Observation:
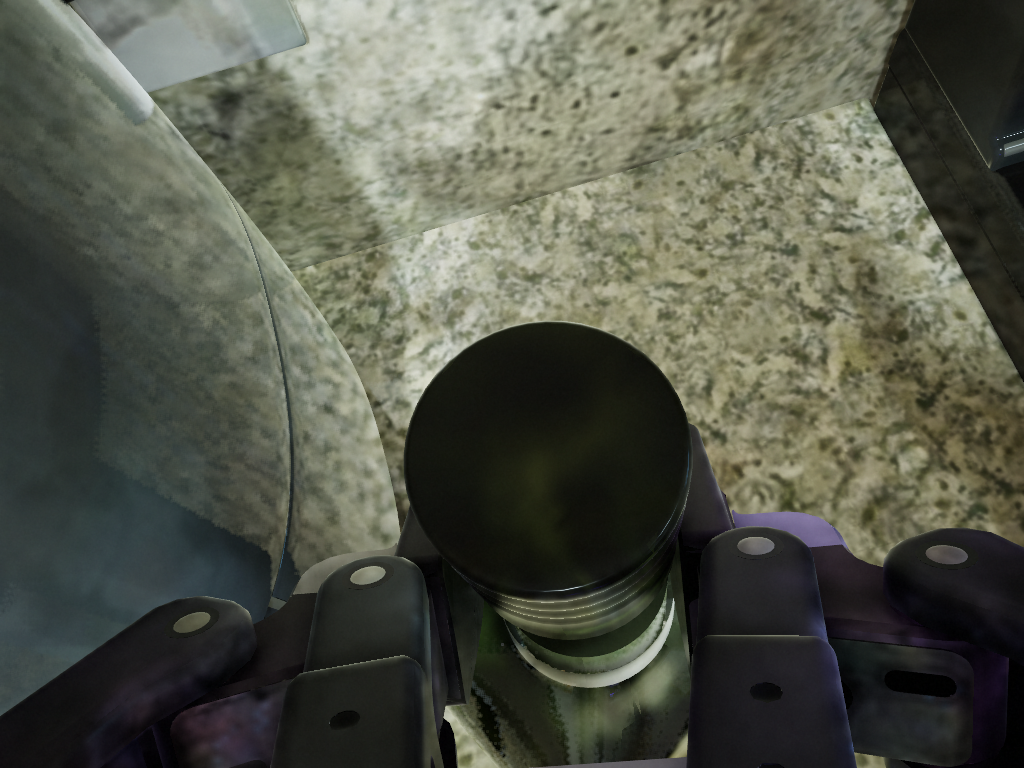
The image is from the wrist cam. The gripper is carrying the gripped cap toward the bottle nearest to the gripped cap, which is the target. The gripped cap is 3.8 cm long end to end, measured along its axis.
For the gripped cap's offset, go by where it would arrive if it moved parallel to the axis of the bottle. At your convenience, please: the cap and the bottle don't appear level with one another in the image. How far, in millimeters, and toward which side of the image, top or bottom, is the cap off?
Toward the top, 2 mm
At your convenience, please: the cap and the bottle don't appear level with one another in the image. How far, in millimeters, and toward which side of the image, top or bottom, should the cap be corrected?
Toward the bottom, 2 mm
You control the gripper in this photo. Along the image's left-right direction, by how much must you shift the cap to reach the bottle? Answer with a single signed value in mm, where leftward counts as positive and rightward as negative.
-1 mm
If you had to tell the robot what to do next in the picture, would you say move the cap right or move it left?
I'd say move it right.
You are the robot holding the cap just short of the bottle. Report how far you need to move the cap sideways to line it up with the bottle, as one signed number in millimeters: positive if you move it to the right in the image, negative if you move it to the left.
+1 mm
